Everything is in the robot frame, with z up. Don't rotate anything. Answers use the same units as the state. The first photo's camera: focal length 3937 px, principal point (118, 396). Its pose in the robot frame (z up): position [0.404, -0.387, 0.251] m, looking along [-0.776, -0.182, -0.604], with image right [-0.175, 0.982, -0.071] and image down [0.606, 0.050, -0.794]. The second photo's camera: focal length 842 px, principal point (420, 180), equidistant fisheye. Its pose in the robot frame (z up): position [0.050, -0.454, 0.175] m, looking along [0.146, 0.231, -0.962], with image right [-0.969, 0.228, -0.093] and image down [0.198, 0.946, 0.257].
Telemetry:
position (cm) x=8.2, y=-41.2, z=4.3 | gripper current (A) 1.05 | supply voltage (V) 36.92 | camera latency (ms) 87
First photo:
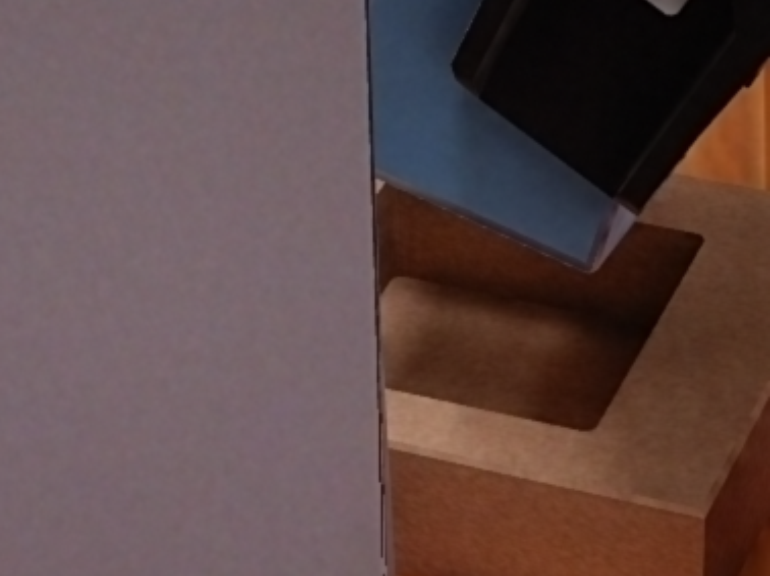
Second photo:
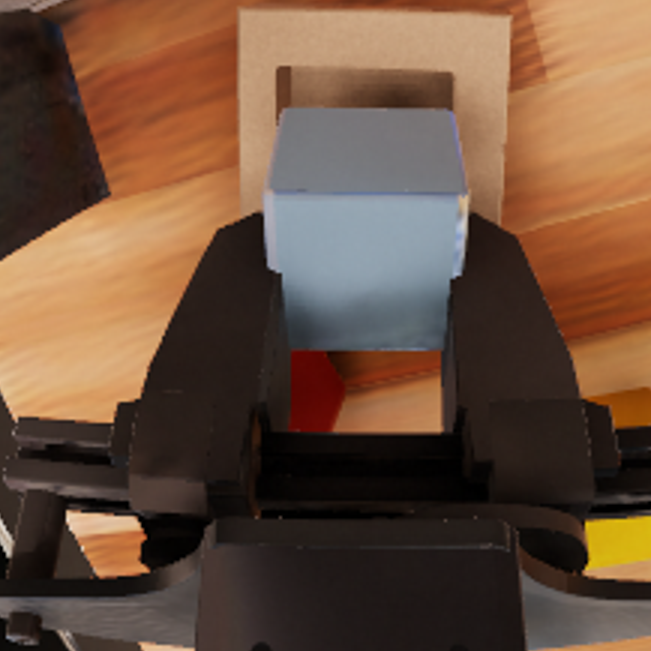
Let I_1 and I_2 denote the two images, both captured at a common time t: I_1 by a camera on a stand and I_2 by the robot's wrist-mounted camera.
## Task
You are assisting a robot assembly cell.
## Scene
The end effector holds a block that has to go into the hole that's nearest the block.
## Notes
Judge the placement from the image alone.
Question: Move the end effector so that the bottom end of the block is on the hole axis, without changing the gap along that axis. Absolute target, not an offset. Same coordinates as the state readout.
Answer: x=8.5, y=-41.4, z=4.3
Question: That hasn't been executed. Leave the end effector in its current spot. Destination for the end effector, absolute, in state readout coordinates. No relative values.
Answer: x=8.2, y=-41.2, z=4.3
